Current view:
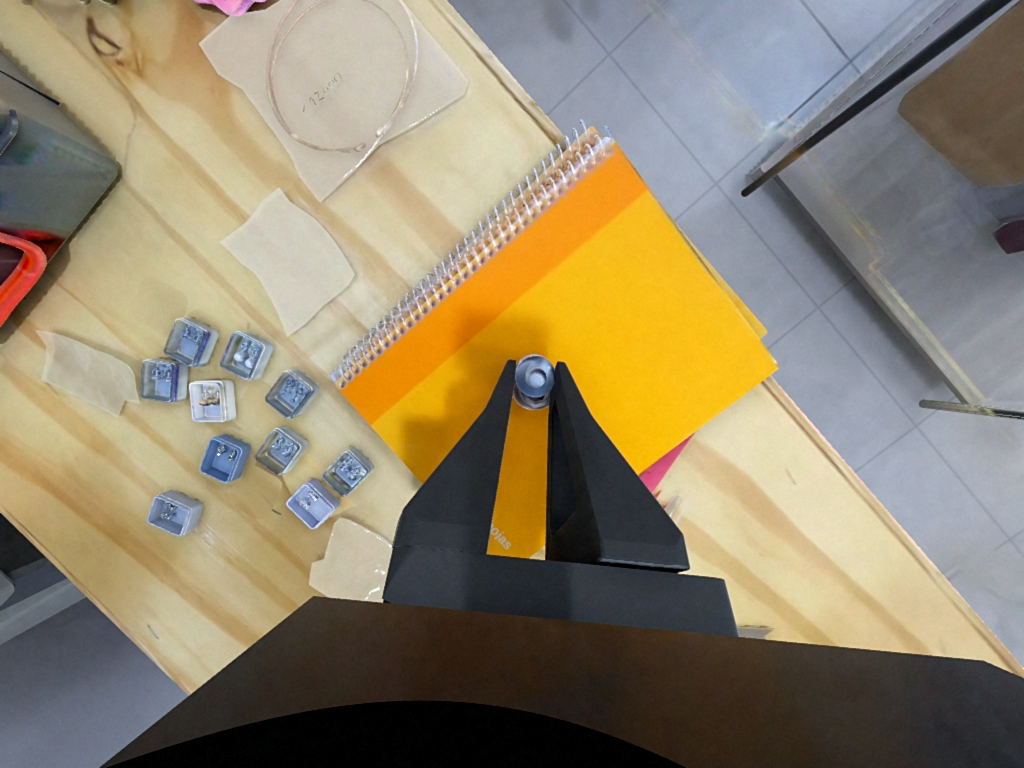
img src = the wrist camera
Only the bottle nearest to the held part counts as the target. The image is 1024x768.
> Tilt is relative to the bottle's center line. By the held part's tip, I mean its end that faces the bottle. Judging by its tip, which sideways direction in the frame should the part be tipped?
Right
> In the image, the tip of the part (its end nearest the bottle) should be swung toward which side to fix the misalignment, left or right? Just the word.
right
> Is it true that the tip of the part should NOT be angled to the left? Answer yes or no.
yes
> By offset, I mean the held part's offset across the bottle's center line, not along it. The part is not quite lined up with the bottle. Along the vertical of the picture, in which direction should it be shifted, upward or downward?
Downward
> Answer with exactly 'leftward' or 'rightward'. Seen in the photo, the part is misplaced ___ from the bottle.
leftward
